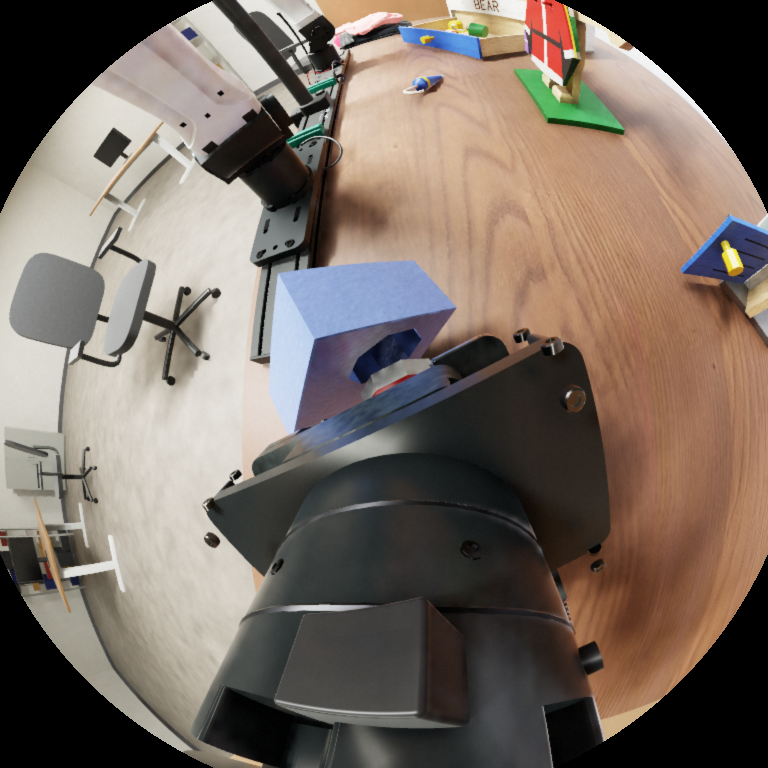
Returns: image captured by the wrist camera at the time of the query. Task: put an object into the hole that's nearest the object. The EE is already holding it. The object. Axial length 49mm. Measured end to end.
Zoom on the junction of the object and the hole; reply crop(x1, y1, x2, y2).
crop(290, 250, 450, 410)
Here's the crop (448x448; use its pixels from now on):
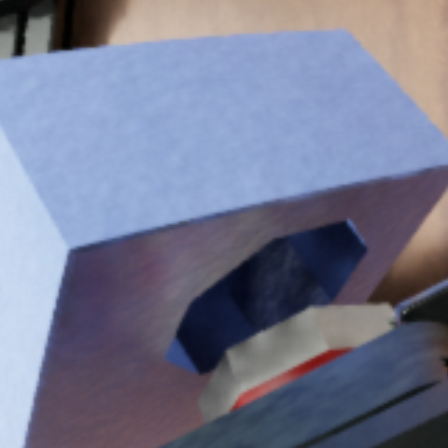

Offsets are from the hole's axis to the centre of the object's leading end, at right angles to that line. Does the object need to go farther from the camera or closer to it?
Closer to the camera, by 9.6 mm.

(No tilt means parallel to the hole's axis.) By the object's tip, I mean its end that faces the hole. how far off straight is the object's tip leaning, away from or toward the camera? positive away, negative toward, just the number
+10.4°

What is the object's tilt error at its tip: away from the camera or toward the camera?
The tip is off by 10.4° away from the camera.

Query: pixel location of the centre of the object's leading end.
(306, 368)

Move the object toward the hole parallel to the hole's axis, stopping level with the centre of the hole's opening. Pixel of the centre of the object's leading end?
(274, 321)

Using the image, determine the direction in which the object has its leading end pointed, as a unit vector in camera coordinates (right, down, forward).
[-0.31, -0.83, 0.46]

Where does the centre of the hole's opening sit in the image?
(269, 302)

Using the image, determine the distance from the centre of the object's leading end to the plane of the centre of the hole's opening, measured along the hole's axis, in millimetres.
11.5

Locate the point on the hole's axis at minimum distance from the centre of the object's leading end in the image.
(303, 351)

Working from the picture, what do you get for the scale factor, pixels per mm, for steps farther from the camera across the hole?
2.0

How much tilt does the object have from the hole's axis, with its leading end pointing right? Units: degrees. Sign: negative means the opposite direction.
10.9

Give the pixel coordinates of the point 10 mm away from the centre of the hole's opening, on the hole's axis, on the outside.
(298, 344)
